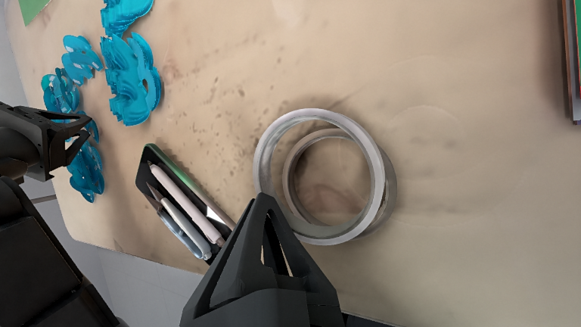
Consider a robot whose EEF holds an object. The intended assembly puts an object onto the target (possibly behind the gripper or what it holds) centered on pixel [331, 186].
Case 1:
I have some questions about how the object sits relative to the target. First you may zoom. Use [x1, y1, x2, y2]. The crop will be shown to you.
[210, 50, 460, 300]
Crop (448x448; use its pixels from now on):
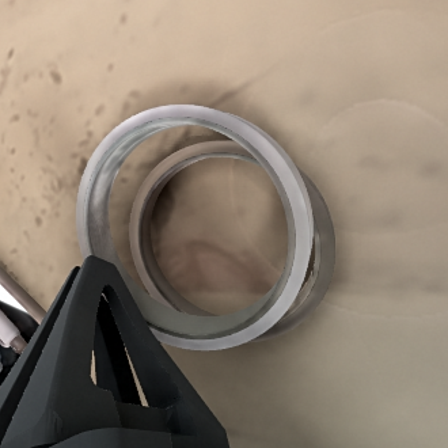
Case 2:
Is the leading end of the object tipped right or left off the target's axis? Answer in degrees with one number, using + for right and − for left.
0
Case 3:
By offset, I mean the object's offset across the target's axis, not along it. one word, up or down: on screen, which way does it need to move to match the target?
down
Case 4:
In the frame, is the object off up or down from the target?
up
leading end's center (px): (189, 223)
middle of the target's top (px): (217, 245)
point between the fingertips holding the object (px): (93, 266)
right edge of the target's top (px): (335, 262)
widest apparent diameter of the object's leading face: 228 px
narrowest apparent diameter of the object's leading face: 208 px
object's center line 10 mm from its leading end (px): (180, 228)
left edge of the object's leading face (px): (97, 212)
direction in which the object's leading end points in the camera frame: [0.48, -0.15, 0.87]
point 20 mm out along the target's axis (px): (202, 259)
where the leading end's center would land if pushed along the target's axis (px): (194, 220)
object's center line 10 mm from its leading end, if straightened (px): (180, 229)
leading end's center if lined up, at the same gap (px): (213, 249)
